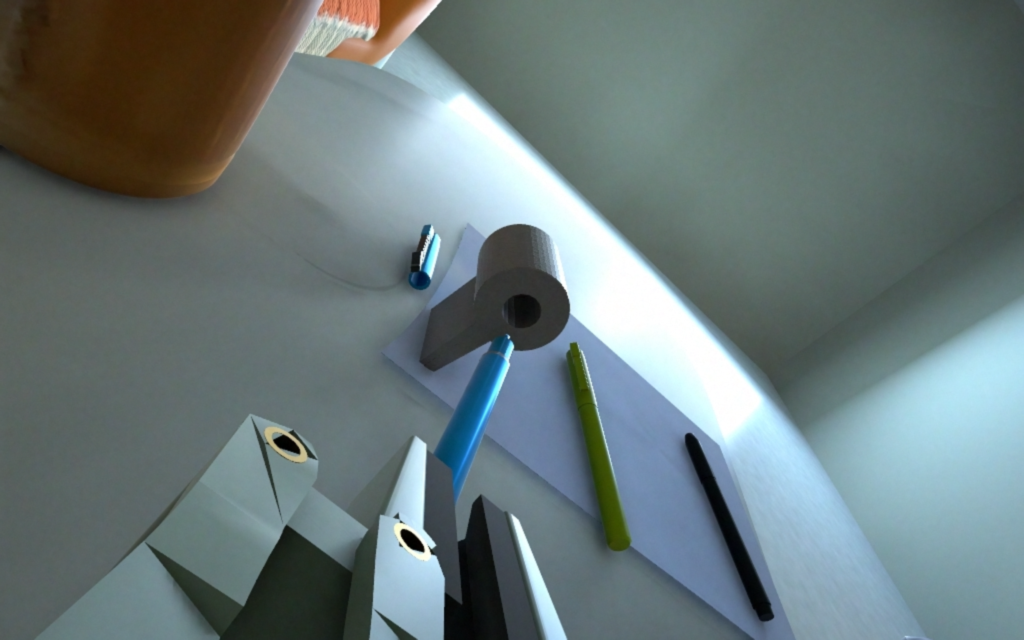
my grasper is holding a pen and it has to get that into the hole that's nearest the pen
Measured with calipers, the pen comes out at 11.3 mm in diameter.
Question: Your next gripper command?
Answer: Swing the pen's back end 11.5° right and 6.2° away from the camera, pivoting on its leading end. Shift the pen 6.3 mm right and 3.9 mm towards the camera. Then guide it straight in.
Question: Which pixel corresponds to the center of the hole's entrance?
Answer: (521, 311)
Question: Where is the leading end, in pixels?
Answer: (507, 336)
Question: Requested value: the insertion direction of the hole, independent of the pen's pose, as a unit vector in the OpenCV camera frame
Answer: [-0.01, -0.52, 0.86]
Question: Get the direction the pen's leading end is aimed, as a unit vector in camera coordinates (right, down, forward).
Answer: [0.19, -0.42, 0.89]
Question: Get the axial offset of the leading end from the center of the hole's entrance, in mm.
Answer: 12.8
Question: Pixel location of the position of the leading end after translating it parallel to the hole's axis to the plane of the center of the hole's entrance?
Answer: (507, 319)
